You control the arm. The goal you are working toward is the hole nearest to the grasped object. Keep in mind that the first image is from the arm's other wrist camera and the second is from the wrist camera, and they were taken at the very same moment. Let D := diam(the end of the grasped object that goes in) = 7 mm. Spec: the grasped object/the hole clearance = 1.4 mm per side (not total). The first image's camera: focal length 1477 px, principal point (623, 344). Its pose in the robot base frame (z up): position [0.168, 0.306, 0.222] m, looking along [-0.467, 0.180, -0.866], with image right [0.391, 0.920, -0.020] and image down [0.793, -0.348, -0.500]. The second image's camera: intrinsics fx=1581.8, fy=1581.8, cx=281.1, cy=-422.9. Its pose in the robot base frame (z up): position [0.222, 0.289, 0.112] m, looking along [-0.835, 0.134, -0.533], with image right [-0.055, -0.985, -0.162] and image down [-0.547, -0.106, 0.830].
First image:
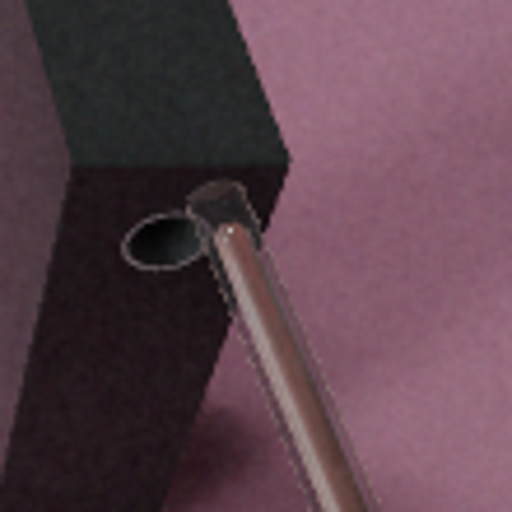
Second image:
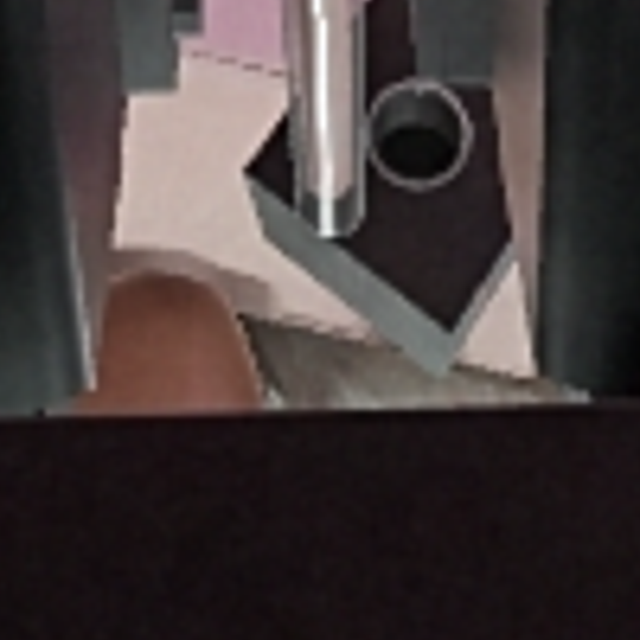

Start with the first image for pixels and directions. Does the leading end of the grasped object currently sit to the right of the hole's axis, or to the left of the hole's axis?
right
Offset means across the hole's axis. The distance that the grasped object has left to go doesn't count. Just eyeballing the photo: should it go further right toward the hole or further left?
It should go further left.
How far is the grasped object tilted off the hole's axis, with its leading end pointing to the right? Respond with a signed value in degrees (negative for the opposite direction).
-4
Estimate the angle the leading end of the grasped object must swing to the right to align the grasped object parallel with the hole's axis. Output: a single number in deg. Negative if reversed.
4
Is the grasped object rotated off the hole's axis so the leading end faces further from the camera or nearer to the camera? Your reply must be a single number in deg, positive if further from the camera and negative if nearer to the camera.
-17
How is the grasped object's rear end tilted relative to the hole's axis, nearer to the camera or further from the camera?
further
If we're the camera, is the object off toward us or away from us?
toward us
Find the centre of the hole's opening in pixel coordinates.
(167, 241)
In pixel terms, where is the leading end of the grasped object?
(212, 190)
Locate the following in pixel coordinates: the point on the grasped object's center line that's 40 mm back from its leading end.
(339, 493)
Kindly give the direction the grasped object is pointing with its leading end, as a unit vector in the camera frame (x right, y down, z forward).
[-0.42, -0.89, 0.18]
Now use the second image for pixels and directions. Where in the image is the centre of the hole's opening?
(417, 133)
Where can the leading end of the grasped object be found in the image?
(331, 210)
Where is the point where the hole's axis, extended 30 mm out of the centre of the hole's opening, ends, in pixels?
(422, 48)
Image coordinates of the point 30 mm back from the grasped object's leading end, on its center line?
(322, 36)
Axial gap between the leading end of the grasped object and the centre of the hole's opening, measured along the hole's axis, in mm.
2.3 mm
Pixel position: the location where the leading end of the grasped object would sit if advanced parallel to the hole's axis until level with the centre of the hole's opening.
(331, 215)
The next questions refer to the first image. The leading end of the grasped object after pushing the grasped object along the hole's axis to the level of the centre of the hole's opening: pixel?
(207, 176)
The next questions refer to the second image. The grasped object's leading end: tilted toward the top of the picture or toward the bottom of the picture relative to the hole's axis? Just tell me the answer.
down
